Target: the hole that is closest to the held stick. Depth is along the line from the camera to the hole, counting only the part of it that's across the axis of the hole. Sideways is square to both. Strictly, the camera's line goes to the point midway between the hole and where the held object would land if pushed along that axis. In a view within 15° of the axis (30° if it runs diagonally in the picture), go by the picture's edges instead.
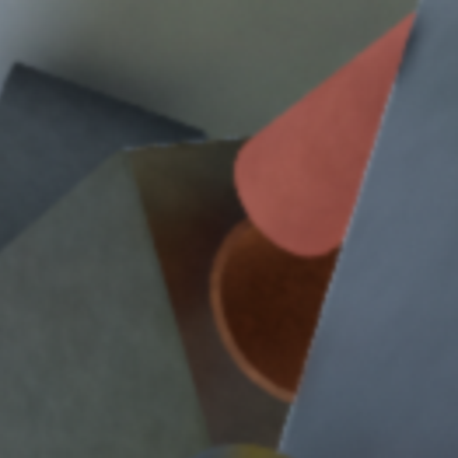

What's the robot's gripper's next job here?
Tilt the held stick's tail end 14° toward the viewer, pivoting on its leading end. Shift the held stick 0.0078 m toward the bottom of the picture. Then guide it straight in.

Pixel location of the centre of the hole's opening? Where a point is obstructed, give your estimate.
(305, 305)

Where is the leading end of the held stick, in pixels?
(286, 198)

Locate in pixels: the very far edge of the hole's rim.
(365, 261)

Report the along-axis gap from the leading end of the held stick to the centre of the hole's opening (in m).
0.0057 m

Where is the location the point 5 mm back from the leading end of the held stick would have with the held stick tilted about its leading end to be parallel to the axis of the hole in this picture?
(319, 173)

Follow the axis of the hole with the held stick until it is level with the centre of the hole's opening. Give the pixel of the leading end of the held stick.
(250, 225)

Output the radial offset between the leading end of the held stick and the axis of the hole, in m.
0.0078 m

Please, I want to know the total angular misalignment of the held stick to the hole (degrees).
14°
